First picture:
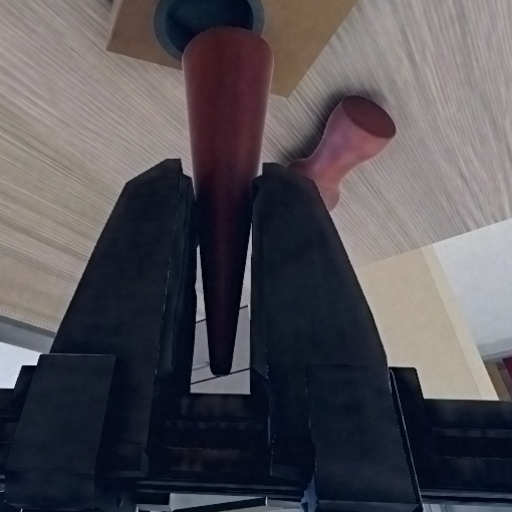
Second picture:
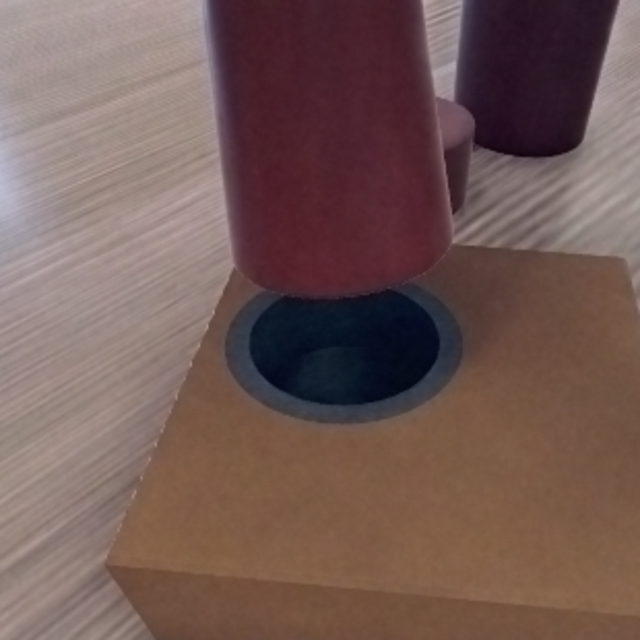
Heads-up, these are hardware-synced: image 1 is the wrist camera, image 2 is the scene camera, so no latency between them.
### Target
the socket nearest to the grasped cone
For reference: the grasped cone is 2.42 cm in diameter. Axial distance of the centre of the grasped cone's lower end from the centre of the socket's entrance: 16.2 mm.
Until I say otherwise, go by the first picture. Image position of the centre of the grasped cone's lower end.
[227, 62]
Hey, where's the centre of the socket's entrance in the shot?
[209, 24]
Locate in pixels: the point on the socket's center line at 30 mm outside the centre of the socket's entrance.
[218, 97]
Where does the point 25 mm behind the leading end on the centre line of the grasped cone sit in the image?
[226, 137]
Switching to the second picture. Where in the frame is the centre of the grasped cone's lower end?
[342, 241]
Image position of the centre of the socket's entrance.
[345, 338]
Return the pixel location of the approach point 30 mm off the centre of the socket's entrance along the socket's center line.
[333, 83]
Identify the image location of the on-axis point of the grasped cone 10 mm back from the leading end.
[329, 141]
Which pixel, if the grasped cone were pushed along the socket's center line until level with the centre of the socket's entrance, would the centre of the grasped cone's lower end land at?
[347, 356]
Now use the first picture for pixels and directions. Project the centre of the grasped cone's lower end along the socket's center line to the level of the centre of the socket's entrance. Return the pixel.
[222, 25]
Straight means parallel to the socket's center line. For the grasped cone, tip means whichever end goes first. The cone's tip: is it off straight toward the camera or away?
Toward, by 3°.
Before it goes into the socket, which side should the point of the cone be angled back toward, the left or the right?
It should be angled back toward the left.
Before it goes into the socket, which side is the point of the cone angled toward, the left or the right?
It's angled toward the right.
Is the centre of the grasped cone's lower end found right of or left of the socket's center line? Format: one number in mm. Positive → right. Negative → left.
4
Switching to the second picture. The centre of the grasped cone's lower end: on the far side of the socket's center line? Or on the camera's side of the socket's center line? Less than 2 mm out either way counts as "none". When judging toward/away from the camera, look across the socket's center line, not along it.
camera's side
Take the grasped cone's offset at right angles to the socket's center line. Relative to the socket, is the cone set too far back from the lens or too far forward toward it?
Too far forward toward the lens, 4 mm.
